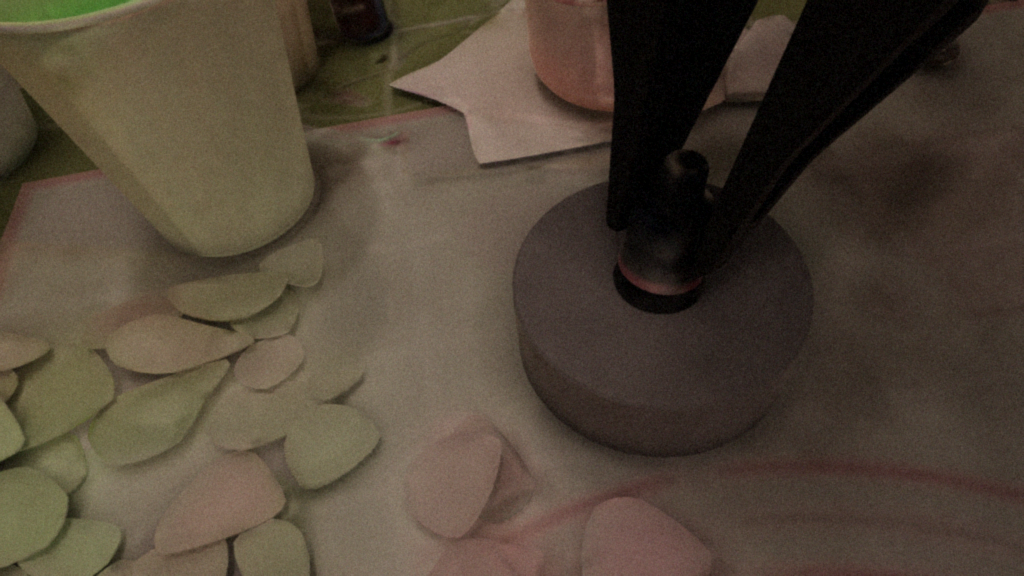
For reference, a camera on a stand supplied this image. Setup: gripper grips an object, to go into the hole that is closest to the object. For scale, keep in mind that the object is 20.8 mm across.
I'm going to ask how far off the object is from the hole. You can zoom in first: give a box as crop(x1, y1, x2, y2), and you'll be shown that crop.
crop(510, 140, 800, 430)
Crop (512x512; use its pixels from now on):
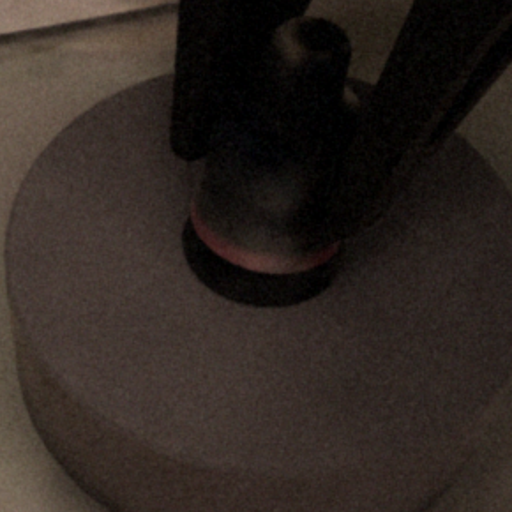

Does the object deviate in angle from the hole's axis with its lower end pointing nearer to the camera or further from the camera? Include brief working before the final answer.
Lower end at (265,223)
30 mm back along its center line: (312,43)
If it were straight, that would be at (287,67)
The difference has a component of 29.9 px further from the camera
At about 5.74 px/mm, that's 29.9 / 5.74 = 5.2 mm
Its upper end leans asin(5.2 / 30) = 10° that way, so its lower end points nearer to the camera
Answer: nearer

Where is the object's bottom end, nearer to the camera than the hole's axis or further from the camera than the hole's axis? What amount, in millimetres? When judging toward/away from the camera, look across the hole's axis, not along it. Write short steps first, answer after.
Lower end at (265,223), hole at (263,241)
Gap along the axis ≈ 3.6 mm
Pushed straight in, it lands at (262,239)
Its miss has a component of 1.9 px further from the camera
Scale that way ≈ 5.55 px/mm
Offset = 1.9 / 5.55 = 0.3 mm
Answer: 0.3 mm further

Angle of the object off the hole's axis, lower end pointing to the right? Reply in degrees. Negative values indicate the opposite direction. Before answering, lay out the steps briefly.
Lower end at (265,223)
30 mm back along its center line: (312,43)
If it were straight, that would be at (287,67)
The difference has a component of 20.9 px to the right
At about 8.43 px/mm, that's 20.9 / 8.43 = 2.5 mm
Its upper end leans asin(2.5 / 30) = 5° that way, so its lower end points to the left
Answer: -5

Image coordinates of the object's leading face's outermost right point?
(340,238)

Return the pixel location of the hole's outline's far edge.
(272,181)

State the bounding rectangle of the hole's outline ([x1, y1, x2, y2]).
[182, 180, 345, 307]

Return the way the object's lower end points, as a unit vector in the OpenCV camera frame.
[-0.05, 0.72, 0.69]

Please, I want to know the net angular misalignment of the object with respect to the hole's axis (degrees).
11
